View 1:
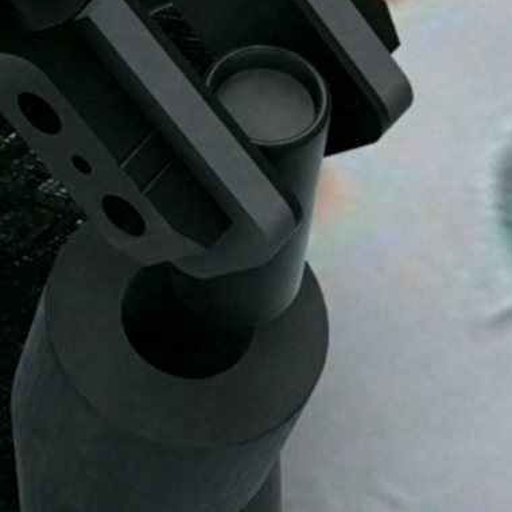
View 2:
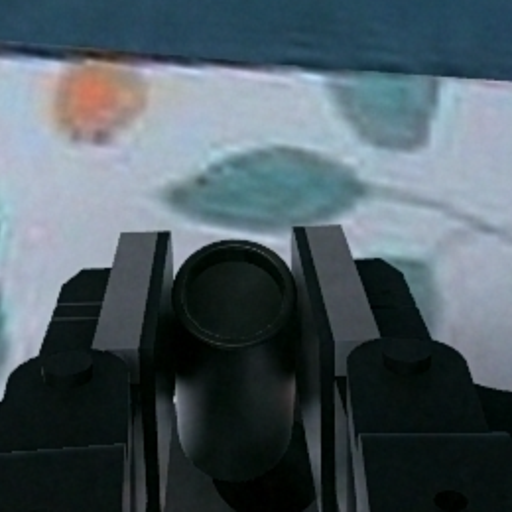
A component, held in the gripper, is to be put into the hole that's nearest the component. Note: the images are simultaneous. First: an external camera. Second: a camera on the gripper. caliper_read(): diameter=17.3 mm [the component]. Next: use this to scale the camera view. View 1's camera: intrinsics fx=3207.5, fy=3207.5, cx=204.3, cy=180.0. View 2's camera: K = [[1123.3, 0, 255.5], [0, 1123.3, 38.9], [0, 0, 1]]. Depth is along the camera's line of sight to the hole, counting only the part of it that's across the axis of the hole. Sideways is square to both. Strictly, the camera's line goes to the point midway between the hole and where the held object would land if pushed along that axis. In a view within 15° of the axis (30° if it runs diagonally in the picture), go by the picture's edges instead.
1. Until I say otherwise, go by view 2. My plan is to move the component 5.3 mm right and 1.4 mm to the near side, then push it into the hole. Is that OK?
Not yet. Tilt the component's tail end 8 deg to the far side, pivoting on its leading end. Then make that move, and slide it straight in.
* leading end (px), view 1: (234,271)
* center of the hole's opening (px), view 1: (188,316)
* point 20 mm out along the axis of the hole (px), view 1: (218,248)
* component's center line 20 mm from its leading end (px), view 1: (250,185)
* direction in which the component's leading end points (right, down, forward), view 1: [-0.09, 0.56, 0.82]
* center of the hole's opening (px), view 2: (268,465)
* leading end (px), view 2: (235,425)
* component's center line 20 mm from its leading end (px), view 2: (234,363)
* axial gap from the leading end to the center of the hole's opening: 8.2 mm
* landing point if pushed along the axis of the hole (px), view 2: (234,455)
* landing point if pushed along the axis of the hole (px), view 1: (222,298)
